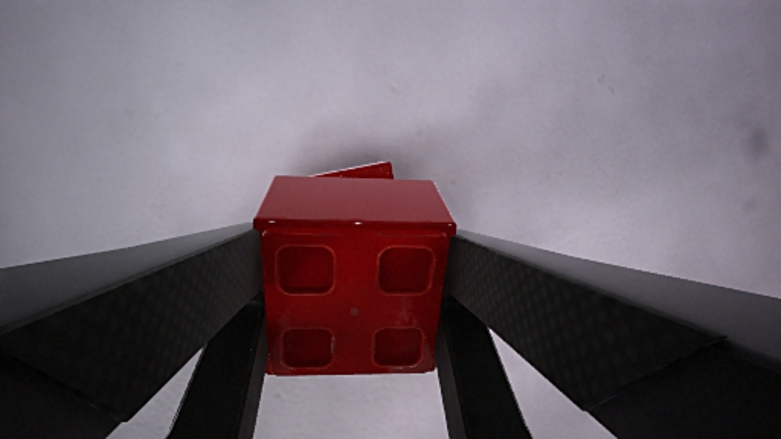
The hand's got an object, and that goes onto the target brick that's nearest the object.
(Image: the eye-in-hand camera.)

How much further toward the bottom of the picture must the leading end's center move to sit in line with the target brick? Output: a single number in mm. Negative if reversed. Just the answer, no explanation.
0

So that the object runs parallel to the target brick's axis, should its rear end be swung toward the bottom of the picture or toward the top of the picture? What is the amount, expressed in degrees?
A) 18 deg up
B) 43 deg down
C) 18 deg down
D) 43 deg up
A

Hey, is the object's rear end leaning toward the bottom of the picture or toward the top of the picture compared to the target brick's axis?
down

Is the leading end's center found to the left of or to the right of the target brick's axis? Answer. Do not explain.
right

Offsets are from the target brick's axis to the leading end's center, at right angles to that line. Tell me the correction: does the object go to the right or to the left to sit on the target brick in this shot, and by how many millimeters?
To the left, 2 millimeters

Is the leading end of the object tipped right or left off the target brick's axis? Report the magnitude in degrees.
right, 1 deg

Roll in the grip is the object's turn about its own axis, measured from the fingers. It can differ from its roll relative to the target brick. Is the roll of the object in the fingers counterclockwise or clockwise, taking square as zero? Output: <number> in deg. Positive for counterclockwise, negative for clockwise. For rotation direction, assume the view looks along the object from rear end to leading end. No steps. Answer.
0

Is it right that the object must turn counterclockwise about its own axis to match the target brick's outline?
yes

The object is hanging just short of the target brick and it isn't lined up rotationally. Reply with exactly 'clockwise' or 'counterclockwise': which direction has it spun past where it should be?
clockwise
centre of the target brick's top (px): (344, 232)
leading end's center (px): (353, 248)
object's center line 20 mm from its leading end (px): (354, 307)
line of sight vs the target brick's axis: 10 deg
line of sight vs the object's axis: 29 deg
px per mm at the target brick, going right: 3.9

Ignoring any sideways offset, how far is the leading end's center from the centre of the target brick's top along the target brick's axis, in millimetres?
Hard to tell from nearly end-on: about 11 to 22 mm. A side view would settle it.
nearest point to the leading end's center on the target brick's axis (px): (344, 249)
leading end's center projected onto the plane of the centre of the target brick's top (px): (351, 231)
